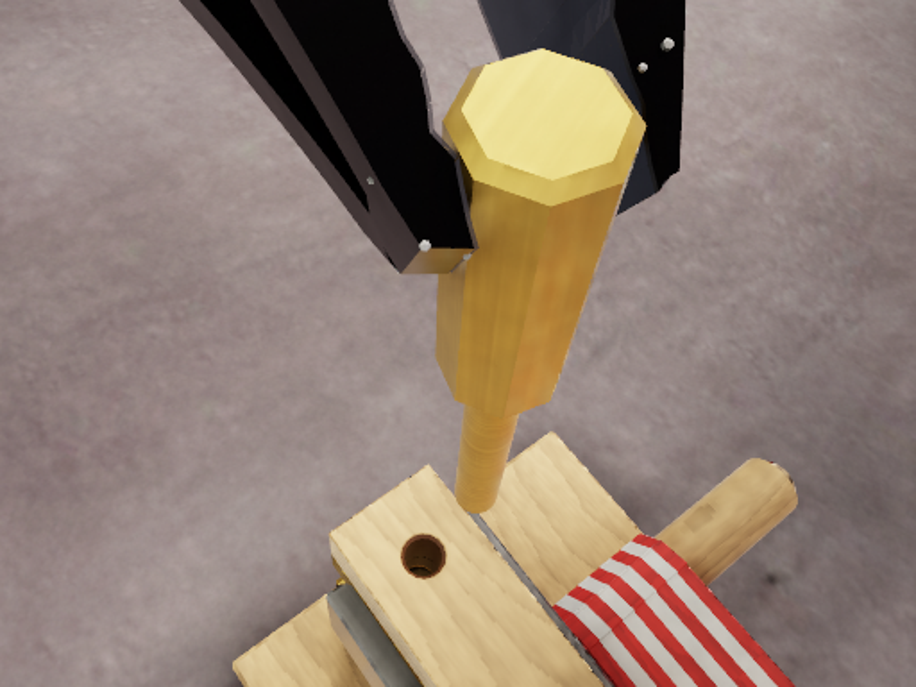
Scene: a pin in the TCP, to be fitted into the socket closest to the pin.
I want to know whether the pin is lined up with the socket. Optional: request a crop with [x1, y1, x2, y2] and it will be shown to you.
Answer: [350, 360, 570, 580]
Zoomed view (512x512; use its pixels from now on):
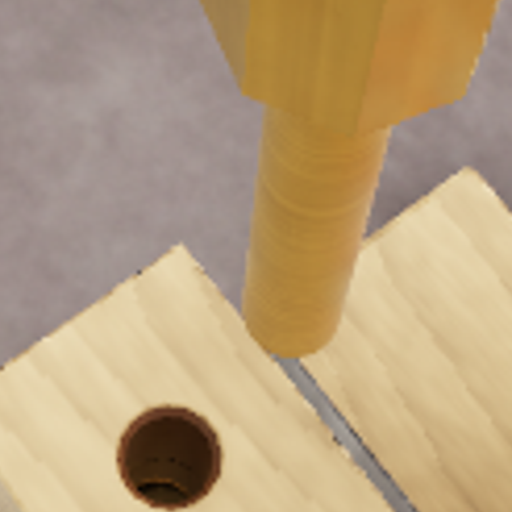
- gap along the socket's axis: 31.4 mm
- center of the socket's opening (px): (169, 456)
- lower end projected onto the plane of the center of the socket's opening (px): (244, 459)
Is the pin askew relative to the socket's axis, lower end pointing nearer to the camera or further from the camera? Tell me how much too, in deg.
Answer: further, 3.1 deg
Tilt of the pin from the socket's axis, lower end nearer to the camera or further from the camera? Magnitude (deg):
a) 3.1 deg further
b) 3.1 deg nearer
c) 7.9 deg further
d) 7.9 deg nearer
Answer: a
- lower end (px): (290, 315)
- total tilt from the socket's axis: 3.9 deg
